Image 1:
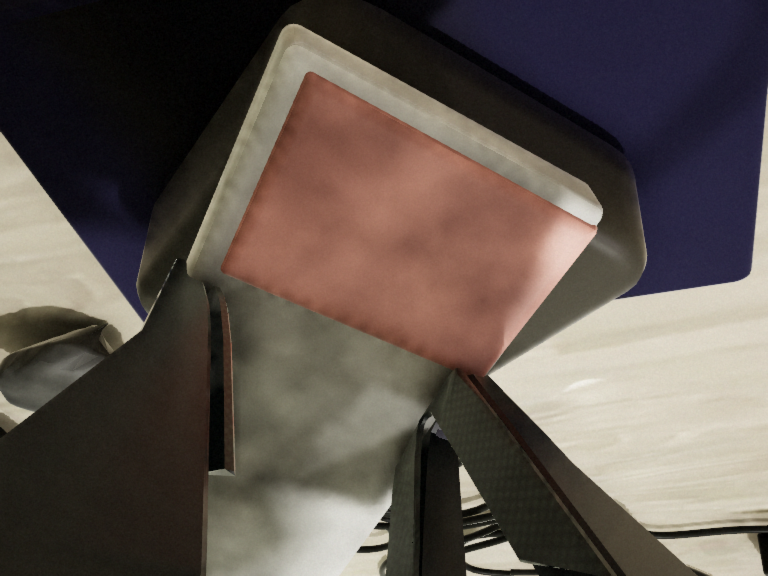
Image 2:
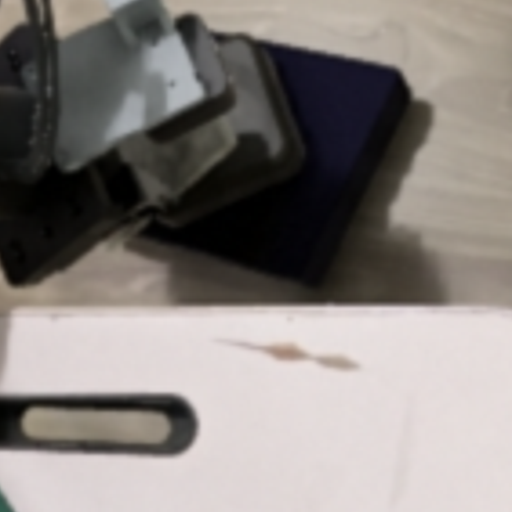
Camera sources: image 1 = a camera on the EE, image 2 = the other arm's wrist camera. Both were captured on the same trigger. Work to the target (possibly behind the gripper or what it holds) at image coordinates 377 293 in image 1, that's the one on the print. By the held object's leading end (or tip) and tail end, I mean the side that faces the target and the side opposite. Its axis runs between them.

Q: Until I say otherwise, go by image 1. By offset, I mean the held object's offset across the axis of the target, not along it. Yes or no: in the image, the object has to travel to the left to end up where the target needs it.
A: No

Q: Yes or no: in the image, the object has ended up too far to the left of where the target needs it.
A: Yes

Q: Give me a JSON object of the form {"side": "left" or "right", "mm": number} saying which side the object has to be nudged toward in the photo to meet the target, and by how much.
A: {"side": "right", "mm": 9.8}

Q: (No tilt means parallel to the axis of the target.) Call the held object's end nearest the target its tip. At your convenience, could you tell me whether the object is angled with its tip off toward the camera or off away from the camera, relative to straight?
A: Away

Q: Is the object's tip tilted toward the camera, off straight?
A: No.

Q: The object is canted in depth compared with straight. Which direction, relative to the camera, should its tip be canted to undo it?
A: Toward the camera

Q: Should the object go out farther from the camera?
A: Yes

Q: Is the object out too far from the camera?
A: No

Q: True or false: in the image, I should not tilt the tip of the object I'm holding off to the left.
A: True

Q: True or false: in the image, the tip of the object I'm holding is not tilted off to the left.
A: False

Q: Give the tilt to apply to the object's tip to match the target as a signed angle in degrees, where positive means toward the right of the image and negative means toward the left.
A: +7°
